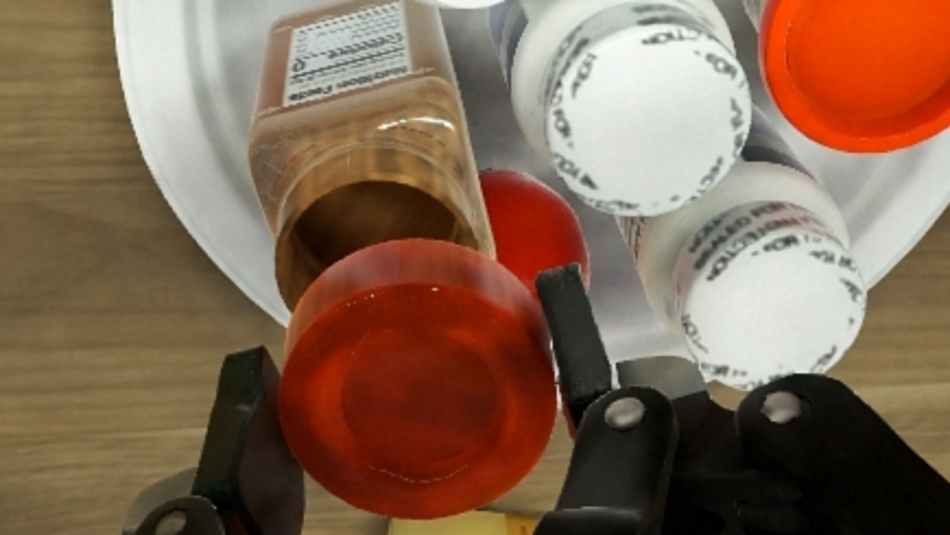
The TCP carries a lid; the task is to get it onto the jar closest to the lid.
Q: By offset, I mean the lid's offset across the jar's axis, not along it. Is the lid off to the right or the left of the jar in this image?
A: The right
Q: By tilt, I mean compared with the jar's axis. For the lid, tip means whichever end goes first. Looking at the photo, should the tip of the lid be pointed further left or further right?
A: It should be pointed further left.
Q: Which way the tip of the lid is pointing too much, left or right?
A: It points too much to the right.
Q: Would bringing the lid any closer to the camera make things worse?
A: No
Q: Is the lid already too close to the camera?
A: No
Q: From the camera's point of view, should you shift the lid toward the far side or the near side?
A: The near side
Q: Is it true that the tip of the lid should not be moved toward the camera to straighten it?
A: No
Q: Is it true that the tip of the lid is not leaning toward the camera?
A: Yes
